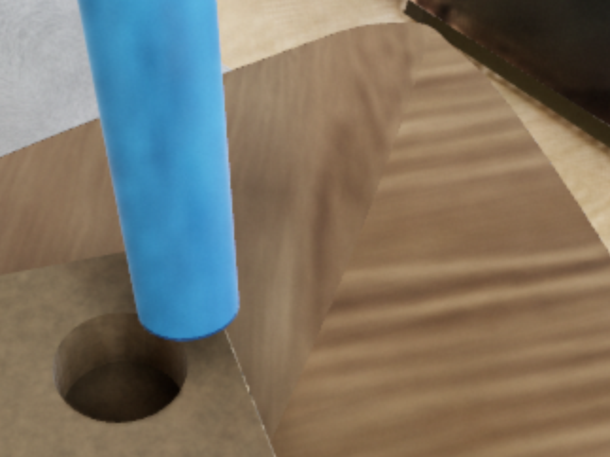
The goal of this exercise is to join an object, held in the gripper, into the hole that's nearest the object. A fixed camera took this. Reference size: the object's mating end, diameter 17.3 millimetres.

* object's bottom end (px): x=188, y=307
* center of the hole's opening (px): x=120, y=364
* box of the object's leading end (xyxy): [137, 277, 239, 341]
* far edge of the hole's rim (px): x=120, y=312
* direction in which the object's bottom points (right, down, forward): [0.07, 0.77, 0.64]
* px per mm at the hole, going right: 5.9
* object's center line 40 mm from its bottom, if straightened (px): x=193, y=117
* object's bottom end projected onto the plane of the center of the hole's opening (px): x=187, y=334
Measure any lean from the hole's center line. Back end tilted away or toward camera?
away
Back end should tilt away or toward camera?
toward
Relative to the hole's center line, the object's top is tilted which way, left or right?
left
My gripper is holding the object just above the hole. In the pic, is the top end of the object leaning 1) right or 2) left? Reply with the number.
2
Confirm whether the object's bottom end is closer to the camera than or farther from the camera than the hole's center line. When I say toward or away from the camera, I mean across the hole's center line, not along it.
farther
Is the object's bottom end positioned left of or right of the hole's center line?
right
